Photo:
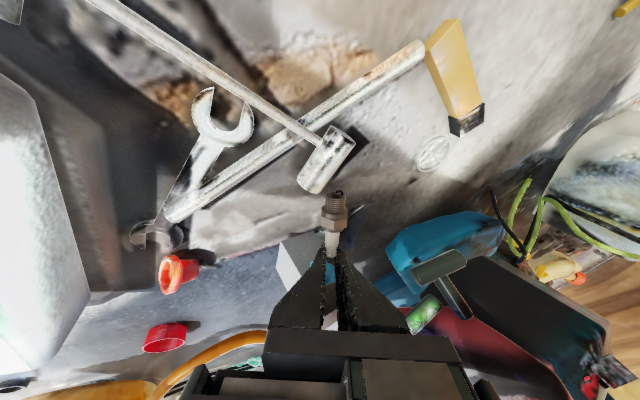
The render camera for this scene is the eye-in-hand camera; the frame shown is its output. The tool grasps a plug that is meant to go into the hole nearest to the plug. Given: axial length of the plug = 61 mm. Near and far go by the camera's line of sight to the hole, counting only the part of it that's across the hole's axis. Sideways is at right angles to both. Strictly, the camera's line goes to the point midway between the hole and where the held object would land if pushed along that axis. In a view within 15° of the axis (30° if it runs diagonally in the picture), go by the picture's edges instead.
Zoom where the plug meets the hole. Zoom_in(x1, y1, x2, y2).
zoom_in(240, 160, 420, 340)
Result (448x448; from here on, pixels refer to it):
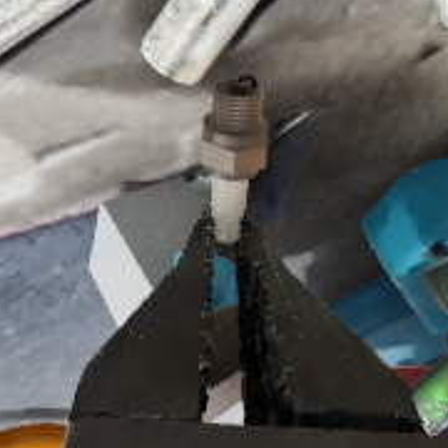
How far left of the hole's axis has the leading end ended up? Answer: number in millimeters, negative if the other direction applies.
-2
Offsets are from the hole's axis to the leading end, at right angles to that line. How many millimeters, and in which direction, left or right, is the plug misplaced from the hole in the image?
2 mm, right
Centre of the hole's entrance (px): [206, 278]
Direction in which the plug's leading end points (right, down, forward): [-0.05, 0.92, 0.39]
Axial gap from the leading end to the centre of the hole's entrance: 23 mm
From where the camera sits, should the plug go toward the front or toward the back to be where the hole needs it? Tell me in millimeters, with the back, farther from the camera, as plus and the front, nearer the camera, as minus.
+4 mm
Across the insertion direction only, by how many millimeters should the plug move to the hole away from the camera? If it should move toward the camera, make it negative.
+4 mm
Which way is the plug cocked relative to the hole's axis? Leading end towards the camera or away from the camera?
Towards
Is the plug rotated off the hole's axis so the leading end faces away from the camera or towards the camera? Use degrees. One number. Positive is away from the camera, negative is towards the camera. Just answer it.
-9
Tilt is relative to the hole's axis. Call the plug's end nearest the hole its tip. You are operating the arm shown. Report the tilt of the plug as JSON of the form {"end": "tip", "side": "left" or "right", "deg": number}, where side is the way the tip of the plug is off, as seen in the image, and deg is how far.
{"end": "tip", "side": "right", "deg": 15}
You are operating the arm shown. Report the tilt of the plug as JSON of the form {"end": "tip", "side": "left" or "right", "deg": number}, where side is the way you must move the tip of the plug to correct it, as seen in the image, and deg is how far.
{"end": "tip", "side": "left", "deg": 15}
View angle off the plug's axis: 49°
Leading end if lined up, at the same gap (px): [222, 239]
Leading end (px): [224, 251]
